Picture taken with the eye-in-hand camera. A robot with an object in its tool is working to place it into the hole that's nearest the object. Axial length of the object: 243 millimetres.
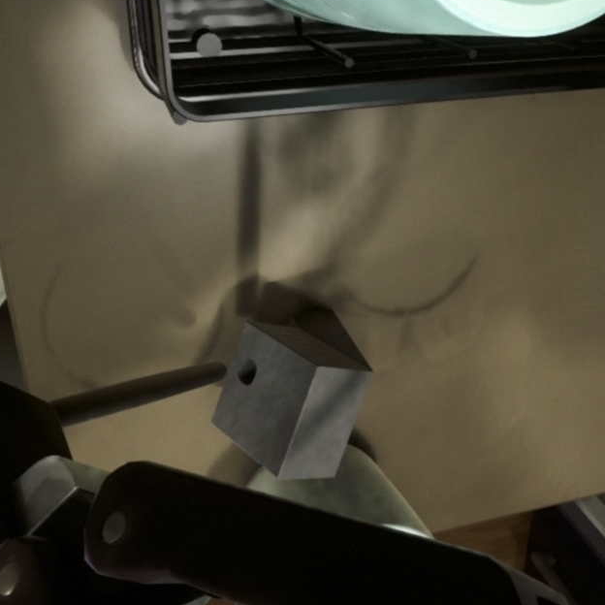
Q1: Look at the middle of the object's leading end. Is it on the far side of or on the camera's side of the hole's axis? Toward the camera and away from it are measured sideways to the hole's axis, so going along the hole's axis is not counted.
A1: Far side
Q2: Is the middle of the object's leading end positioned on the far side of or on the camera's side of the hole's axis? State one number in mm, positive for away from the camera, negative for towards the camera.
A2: 6.9
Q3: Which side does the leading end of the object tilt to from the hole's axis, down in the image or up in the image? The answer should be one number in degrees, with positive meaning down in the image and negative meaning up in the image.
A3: -5.4
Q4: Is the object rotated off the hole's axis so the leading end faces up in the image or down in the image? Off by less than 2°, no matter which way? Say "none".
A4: Up
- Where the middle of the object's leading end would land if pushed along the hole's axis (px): (235, 372)
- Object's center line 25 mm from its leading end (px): (199, 375)
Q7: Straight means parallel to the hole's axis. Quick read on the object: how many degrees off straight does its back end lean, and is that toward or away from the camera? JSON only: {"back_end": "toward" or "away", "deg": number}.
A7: {"back_end": "toward", "deg": 35.8}
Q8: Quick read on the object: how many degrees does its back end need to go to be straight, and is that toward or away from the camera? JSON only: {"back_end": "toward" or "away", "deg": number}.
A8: {"back_end": "away", "deg": 35.8}
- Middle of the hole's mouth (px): (247, 371)
